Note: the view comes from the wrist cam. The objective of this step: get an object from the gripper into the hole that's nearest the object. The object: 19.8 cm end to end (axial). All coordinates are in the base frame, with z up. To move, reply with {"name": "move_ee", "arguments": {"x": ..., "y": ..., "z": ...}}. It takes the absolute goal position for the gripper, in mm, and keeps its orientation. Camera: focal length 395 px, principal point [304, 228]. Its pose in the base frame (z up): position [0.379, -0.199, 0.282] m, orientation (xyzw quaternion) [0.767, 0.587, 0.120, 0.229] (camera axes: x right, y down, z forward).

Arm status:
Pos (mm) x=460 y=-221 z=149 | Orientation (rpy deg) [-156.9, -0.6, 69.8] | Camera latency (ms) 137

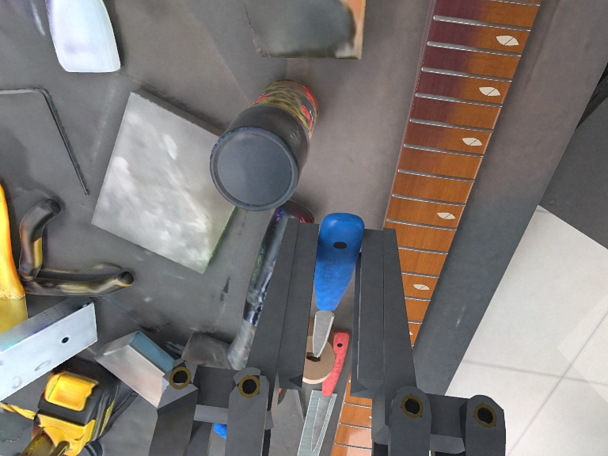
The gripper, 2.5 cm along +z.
{"name": "move_ee", "arguments": {"x": 460, "y": -221, "z": 174}}
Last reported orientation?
[-156.9, -0.6, 69.8]
